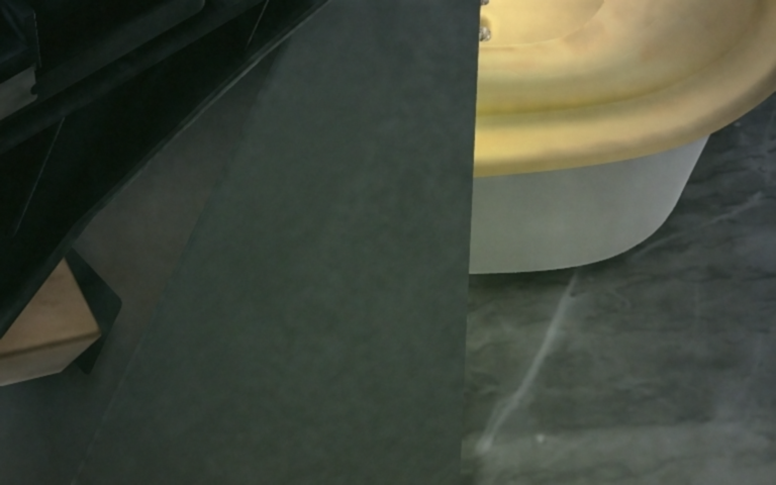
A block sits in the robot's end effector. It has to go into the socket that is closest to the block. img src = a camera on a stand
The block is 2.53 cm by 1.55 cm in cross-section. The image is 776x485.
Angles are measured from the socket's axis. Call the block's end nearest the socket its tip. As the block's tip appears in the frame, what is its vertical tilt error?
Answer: Tip tilted up

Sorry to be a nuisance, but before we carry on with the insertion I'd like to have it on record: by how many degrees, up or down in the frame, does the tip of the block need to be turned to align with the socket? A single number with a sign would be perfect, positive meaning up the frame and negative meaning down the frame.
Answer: -5°

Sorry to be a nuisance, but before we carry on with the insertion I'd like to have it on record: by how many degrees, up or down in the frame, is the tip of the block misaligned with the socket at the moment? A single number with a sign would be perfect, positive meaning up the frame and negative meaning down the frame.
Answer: +5°

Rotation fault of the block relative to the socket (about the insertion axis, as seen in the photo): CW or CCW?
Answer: CW

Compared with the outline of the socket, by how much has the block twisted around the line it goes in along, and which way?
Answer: Clockwise, 23°.
